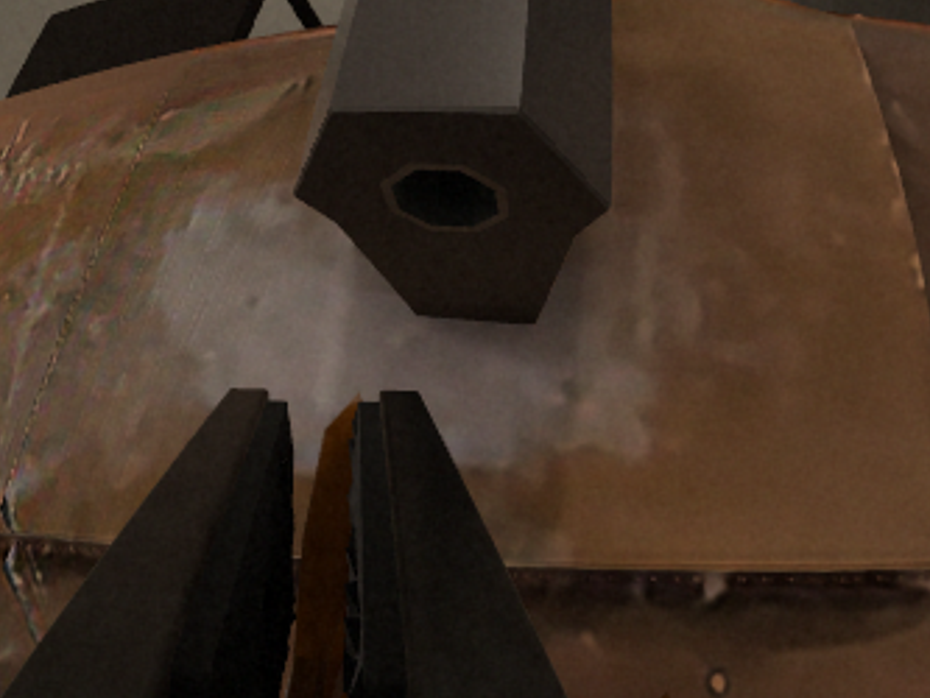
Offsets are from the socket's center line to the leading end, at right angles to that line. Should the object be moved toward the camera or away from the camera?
toward the camera
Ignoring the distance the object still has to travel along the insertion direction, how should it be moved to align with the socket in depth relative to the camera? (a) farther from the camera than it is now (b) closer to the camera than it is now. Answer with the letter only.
b
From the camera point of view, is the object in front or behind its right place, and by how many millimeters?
Behind, 8.3 mm
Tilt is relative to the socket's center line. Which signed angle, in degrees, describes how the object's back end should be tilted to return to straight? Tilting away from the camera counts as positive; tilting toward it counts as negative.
-4.5°
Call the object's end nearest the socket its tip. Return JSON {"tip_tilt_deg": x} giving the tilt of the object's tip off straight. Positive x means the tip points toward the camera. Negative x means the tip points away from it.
{"tip_tilt_deg": 4.5}
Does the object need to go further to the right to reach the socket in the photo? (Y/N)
Y
